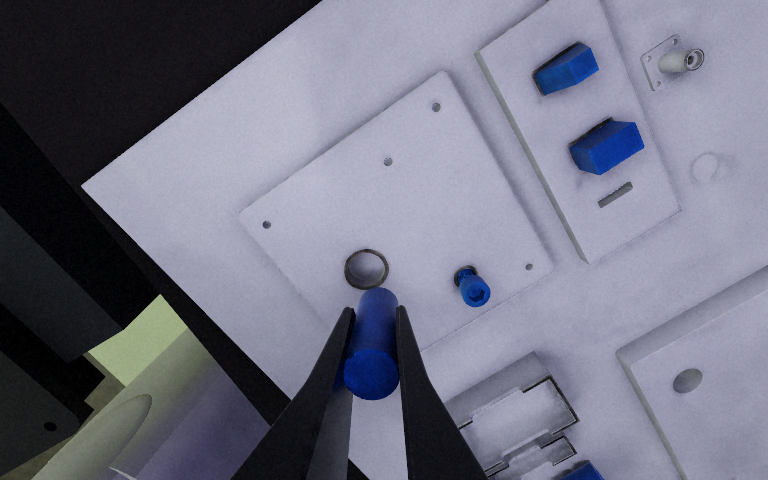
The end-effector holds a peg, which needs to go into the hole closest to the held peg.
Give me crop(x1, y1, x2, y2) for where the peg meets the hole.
crop(220, 180, 480, 440)
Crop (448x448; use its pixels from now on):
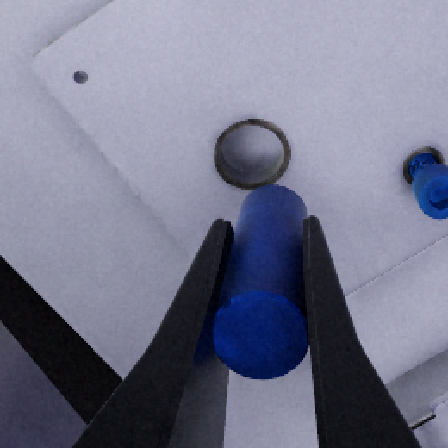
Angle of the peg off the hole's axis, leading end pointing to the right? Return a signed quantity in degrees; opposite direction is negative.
+5.6
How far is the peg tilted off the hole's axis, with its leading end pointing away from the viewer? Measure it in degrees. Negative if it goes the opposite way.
+6.3
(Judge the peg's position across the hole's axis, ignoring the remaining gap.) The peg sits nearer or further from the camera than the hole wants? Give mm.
Further, 1.3 mm.
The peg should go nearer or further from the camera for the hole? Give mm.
Nearer, 1.3 mm.
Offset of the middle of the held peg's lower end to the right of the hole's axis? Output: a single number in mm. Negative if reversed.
+3.7
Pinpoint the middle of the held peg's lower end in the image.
(273, 216)
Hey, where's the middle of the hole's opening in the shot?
(252, 155)
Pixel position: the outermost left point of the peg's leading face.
(239, 219)
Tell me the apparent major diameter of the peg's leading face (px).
69
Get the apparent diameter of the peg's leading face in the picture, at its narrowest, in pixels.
64
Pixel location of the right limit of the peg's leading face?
(308, 214)
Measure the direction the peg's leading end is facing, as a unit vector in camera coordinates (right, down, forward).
[0.03, -0.23, 0.97]
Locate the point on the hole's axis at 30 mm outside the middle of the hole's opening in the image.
(256, 207)
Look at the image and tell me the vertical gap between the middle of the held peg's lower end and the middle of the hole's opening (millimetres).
33.2
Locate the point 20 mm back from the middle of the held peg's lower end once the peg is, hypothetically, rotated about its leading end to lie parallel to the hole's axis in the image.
(279, 264)
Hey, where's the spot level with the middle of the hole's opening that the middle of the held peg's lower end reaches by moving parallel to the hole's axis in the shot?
(266, 158)
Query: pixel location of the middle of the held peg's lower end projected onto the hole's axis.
(257, 213)
